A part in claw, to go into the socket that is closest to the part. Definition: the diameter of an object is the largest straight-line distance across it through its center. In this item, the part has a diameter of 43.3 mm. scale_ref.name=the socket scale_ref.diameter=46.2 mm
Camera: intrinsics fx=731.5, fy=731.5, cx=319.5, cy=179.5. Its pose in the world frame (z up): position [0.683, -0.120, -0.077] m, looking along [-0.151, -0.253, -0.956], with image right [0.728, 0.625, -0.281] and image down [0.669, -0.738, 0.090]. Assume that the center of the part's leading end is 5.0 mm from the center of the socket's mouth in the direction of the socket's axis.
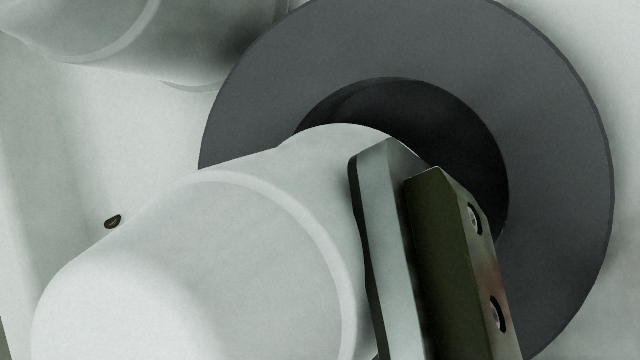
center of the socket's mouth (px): [388, 194]
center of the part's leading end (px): [346, 233]
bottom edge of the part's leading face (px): [349, 338]
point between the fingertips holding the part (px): [279, 204]
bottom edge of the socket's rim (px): [387, 308]
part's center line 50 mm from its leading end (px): [206, 318]
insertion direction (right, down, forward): [0.28, -0.09, 0.96]
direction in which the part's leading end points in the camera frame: [0.41, -0.16, 0.90]
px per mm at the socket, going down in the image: 5.0
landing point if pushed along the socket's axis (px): [352, 229]
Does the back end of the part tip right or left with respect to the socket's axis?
left
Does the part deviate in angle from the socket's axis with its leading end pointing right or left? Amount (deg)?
right, 8 degrees
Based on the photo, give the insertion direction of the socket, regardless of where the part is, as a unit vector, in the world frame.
[0.00, 0.00, -1.00]
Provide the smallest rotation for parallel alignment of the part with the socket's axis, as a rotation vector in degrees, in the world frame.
[-9, 3, 0]
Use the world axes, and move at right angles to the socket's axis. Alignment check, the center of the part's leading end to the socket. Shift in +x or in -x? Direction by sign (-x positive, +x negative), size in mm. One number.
-1
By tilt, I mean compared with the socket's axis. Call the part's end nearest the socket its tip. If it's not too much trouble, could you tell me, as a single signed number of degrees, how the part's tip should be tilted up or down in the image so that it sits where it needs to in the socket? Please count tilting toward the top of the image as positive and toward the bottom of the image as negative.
-5°
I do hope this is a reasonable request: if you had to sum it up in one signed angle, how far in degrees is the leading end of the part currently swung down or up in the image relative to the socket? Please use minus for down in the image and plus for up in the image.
+5°
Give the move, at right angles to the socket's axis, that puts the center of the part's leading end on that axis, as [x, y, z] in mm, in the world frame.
[0.6, 10.3, 0.0]
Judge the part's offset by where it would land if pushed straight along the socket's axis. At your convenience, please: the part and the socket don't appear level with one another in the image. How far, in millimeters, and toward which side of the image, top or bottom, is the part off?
Toward the bottom, 7 mm
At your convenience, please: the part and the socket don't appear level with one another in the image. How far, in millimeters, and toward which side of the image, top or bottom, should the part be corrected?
Toward the top, 7 mm
